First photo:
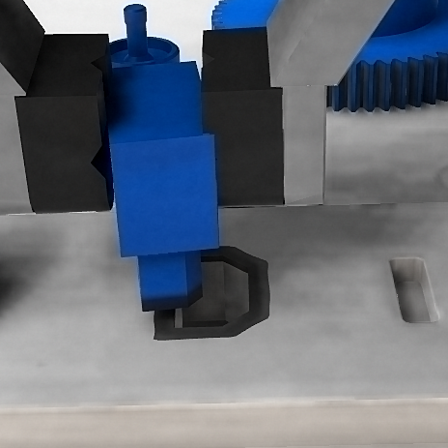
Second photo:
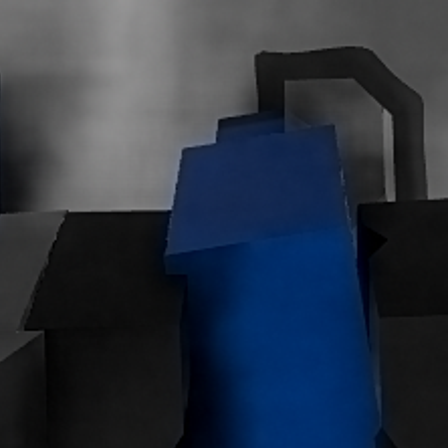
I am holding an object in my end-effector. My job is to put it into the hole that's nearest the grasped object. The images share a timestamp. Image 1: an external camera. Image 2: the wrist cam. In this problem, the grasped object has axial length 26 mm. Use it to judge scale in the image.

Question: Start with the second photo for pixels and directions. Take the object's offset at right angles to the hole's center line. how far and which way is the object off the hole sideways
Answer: 5.9 mm left
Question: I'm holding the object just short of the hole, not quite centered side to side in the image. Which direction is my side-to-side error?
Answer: Leftward.
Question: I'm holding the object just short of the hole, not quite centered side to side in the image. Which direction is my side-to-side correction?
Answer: Rightward.
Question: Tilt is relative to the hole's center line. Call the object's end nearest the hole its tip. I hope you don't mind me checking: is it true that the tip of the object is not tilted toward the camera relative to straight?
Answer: No
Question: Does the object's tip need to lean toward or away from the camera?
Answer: It needs to lean away from the camera.
